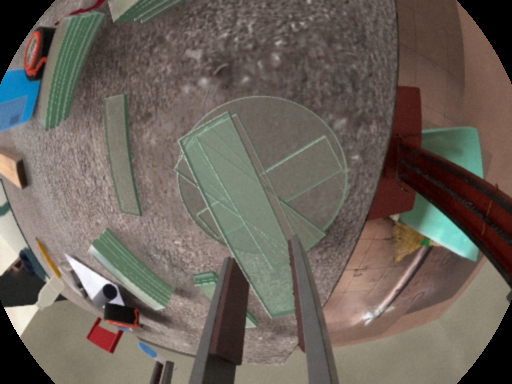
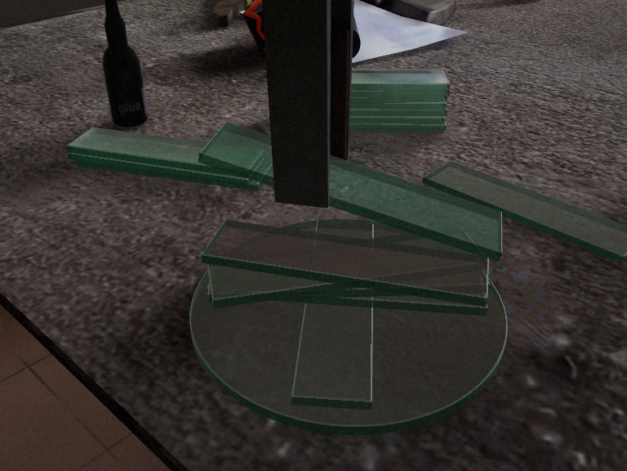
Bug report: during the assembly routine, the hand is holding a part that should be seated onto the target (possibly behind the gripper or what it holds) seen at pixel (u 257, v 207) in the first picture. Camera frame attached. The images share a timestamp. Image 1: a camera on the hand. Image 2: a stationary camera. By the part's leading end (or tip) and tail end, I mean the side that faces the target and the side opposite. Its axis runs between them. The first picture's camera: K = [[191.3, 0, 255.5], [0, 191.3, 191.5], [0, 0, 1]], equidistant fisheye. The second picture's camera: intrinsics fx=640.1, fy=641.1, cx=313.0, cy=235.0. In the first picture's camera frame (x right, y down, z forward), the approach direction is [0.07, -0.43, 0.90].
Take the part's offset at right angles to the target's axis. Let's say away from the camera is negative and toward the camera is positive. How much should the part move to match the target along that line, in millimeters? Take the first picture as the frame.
-2.4 mm
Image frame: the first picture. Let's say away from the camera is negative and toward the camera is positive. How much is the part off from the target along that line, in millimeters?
+2.4 mm
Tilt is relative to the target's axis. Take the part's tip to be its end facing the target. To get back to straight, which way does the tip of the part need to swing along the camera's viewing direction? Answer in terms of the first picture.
Toward the camera
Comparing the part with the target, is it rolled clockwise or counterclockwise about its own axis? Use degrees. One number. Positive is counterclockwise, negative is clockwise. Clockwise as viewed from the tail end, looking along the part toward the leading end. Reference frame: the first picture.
0
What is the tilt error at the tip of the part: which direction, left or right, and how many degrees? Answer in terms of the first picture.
Right, 6°
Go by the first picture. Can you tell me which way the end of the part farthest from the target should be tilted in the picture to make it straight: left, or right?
Right
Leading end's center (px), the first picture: [254, 233]
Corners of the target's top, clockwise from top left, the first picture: [193, 136], [235, 113], [305, 258], [272, 268]
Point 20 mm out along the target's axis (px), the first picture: [255, 224]
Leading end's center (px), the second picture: [353, 192]
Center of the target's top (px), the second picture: [346, 255]
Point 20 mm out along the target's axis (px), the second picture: [347, 215]
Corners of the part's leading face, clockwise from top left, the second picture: [224, 130], [498, 219], [498, 261], [198, 162]
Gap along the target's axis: 32.2 mm
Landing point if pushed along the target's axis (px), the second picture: [350, 257]
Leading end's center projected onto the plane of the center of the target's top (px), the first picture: [257, 203]
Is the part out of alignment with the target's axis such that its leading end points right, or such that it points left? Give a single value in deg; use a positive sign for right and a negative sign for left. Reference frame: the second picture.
-13
